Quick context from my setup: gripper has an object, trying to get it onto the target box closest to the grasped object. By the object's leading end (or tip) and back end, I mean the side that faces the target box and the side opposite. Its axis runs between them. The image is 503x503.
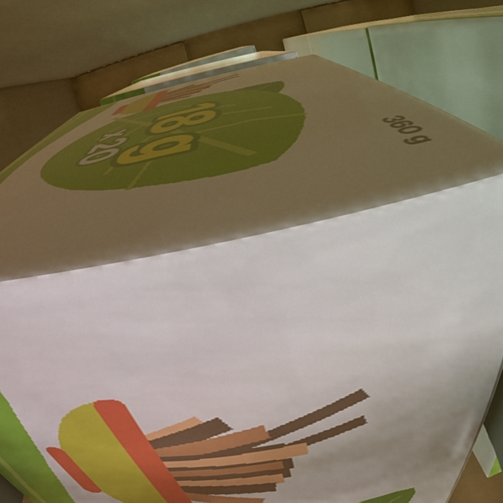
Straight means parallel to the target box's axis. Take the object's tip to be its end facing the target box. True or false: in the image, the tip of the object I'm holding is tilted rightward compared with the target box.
True
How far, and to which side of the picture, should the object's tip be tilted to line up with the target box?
2° to the left
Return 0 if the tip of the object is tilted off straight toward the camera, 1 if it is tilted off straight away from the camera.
0
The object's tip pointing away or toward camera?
toward
